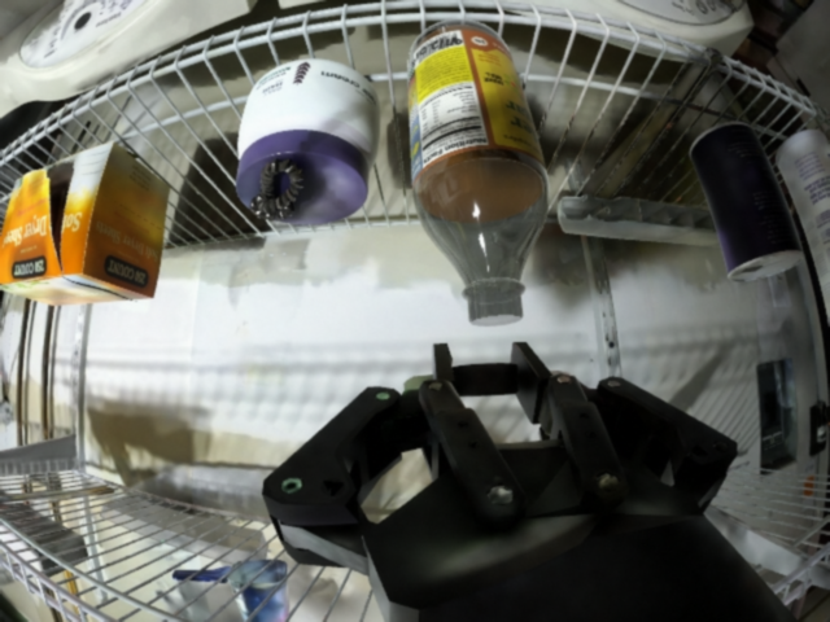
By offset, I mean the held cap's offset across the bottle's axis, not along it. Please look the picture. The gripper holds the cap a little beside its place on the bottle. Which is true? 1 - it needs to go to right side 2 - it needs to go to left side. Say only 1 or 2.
1

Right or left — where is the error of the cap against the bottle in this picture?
Left
